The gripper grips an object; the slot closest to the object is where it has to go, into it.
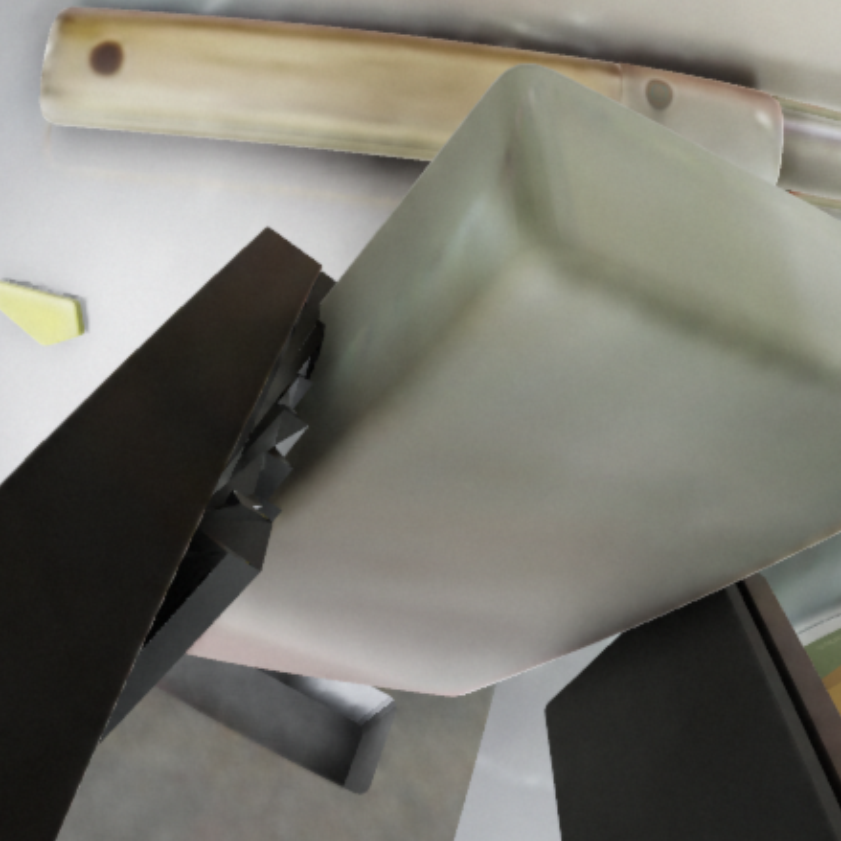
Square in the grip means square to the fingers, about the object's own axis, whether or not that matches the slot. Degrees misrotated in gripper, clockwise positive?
-21°
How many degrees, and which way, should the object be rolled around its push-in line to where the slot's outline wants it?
22° clockwise.
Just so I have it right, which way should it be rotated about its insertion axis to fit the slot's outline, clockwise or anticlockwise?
Clockwise
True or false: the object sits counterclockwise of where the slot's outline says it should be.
True.
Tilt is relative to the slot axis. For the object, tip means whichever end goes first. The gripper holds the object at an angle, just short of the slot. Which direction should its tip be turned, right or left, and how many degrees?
Right, 2 degrees
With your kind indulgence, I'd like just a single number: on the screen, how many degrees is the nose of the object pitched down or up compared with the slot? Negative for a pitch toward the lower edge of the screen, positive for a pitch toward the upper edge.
+10°
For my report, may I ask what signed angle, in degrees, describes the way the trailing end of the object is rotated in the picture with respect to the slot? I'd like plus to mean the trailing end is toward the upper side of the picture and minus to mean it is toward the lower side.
-10°
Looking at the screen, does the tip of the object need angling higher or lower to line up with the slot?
Lower
